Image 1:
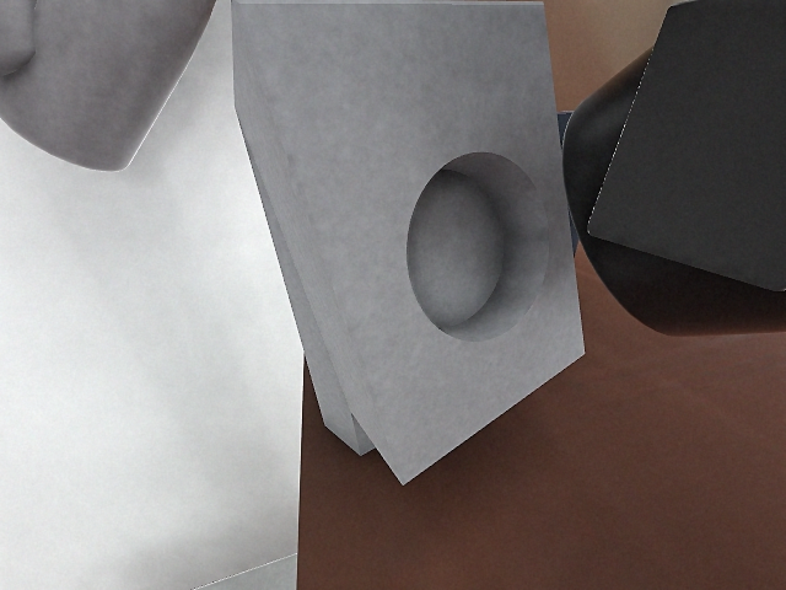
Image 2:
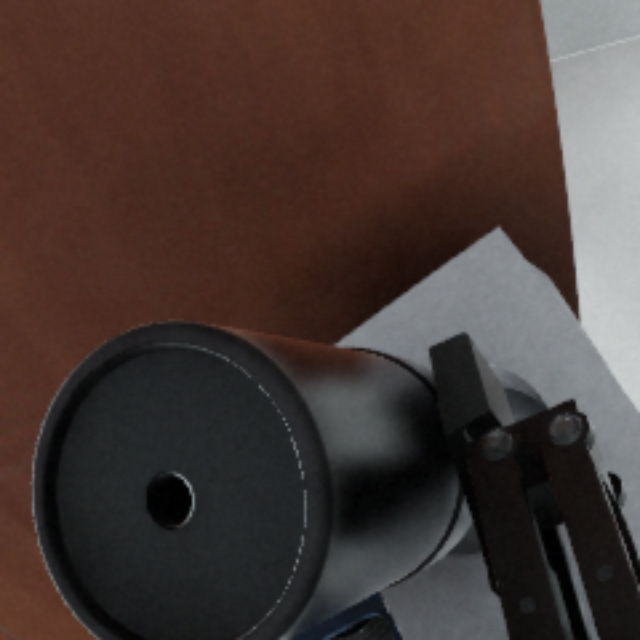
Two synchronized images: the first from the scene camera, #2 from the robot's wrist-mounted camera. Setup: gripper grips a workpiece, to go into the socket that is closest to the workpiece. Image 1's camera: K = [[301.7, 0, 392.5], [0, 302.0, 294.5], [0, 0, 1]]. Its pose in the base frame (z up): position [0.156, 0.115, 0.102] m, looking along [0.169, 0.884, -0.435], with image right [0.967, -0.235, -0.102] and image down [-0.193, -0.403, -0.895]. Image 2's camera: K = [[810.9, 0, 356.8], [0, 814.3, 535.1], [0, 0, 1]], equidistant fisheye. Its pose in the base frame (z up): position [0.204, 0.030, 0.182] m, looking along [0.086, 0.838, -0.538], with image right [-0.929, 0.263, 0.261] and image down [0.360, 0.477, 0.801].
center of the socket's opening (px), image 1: (487, 251)
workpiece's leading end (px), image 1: (647, 210)
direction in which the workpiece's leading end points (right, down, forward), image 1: [-0.41, 0.19, 0.89]
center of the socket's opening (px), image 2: (460, 456)
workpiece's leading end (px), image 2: (376, 466)
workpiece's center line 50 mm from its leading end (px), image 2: (260, 485)
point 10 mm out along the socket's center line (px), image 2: (445, 444)
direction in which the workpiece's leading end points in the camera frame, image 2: [0.34, -0.13, 0.93]
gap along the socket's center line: 27 mm
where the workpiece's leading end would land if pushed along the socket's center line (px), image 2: (426, 496)
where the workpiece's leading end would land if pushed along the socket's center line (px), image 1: (517, 224)
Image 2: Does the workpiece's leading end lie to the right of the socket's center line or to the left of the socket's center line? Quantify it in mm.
left, 8 mm
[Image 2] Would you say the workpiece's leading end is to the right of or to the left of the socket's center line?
left
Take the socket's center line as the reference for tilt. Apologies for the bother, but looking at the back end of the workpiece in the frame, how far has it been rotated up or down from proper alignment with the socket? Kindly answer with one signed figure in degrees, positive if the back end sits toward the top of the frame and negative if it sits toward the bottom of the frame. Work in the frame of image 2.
-18°
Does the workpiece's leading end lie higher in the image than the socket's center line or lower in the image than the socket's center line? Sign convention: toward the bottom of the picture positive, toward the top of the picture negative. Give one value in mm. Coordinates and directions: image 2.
+8
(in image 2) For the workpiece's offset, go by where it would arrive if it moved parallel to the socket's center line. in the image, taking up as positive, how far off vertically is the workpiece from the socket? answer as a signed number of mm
-8 mm
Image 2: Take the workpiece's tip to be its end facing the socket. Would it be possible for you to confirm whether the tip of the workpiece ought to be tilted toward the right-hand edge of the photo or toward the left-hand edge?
It ought to be tilted toward the right-hand edge.
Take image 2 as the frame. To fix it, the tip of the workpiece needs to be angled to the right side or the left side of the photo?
It needs to be angled to the right side.
